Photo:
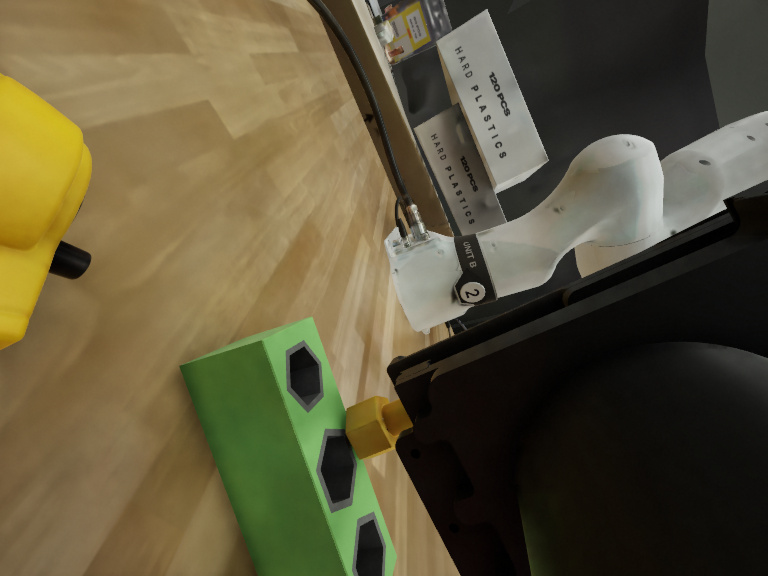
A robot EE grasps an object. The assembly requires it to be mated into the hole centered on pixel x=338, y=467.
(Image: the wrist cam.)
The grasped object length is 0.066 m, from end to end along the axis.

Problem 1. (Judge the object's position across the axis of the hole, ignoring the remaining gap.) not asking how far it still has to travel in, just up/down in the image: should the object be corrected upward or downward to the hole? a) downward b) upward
a

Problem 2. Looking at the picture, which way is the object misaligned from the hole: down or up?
Up

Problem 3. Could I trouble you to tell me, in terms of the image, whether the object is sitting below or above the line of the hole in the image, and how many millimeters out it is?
Above, 13.1 mm

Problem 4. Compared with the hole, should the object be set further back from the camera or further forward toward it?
Further forward

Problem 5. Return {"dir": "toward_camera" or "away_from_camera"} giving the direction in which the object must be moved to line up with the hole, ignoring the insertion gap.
{"dir": "toward_camera"}

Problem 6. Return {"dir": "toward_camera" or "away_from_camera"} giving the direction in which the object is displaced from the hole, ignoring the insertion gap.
{"dir": "away_from_camera"}

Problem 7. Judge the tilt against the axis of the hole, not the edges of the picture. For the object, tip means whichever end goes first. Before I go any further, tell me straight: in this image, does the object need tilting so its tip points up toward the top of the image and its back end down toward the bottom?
Yes
